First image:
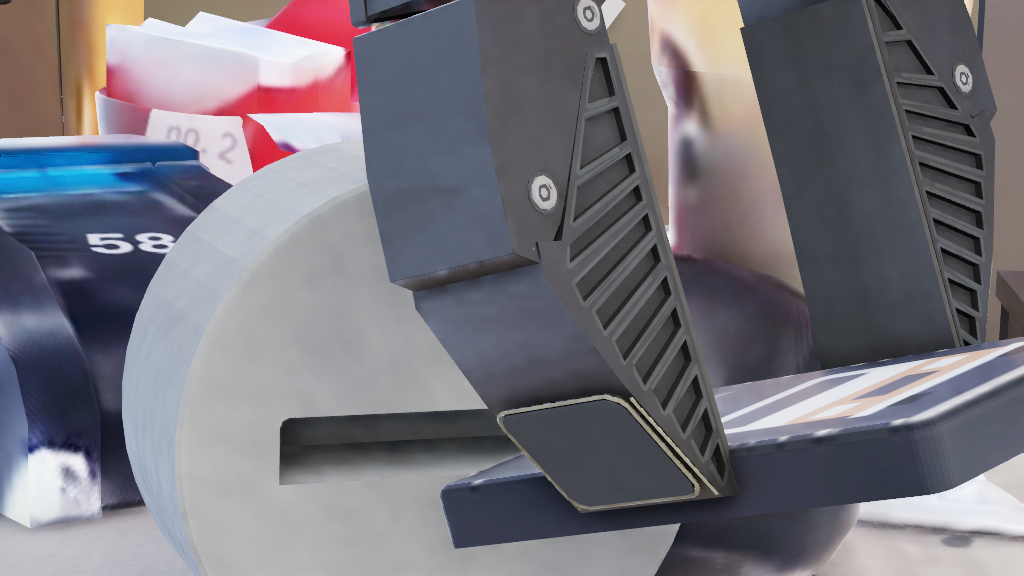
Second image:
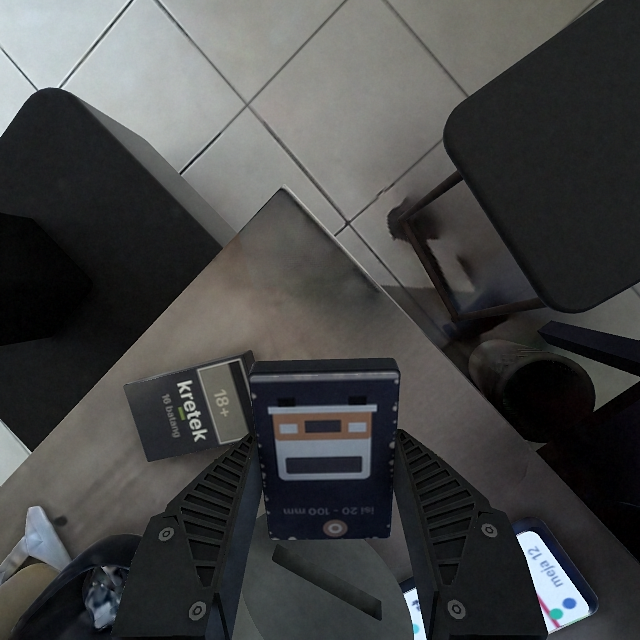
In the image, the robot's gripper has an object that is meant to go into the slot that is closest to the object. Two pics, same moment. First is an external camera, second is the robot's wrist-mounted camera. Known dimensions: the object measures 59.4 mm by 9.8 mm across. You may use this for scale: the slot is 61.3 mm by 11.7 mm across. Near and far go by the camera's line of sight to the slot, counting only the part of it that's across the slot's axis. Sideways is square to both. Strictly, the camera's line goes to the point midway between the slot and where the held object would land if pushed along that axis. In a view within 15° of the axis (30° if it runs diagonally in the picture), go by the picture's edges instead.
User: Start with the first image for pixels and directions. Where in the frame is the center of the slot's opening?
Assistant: (450, 442)
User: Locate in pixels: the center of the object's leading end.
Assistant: (562, 468)
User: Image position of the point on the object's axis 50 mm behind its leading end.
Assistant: (796, 434)
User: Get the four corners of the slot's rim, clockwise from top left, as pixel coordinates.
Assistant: (280, 418), (613, 402), (610, 465), (279, 485)
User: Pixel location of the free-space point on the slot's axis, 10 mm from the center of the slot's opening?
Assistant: (468, 455)
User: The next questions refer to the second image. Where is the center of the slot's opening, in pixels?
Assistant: (327, 581)
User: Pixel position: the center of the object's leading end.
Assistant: (329, 531)
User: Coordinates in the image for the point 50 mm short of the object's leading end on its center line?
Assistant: (326, 453)
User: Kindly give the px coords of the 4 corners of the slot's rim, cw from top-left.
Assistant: (276, 543), (381, 601), (382, 622), (270, 560)
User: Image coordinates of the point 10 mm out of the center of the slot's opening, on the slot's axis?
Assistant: (335, 565)
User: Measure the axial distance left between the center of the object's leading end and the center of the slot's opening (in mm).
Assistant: 26 mm
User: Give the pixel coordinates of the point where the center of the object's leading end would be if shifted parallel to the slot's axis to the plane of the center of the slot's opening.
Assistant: (307, 572)
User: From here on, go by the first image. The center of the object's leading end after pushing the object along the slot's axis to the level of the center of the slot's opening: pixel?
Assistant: (508, 434)
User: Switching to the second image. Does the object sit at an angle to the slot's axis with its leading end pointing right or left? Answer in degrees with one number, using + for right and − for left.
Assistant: 19
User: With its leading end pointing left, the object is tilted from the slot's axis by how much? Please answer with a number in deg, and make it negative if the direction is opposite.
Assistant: -19
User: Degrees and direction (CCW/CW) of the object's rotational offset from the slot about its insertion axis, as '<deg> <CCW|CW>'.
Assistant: 11 CCW
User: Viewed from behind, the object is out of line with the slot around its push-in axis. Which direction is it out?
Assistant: Counterclockwise
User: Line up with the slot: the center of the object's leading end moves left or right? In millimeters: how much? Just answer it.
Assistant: Right, 10 mm
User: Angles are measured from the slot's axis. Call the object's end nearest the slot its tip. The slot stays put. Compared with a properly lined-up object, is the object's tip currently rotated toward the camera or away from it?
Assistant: The tip is rotated 24° away from the camera.
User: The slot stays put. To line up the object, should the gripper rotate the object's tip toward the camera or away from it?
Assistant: Rotate the tip 24° toward the camera.
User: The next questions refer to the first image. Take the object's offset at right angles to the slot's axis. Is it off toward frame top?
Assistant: Yes
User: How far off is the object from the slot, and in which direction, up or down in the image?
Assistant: 1 mm up
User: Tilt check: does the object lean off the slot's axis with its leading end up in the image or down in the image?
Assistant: Down
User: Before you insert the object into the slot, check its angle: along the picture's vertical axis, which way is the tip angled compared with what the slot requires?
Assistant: Down
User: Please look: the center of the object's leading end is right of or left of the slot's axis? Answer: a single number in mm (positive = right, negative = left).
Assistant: 11
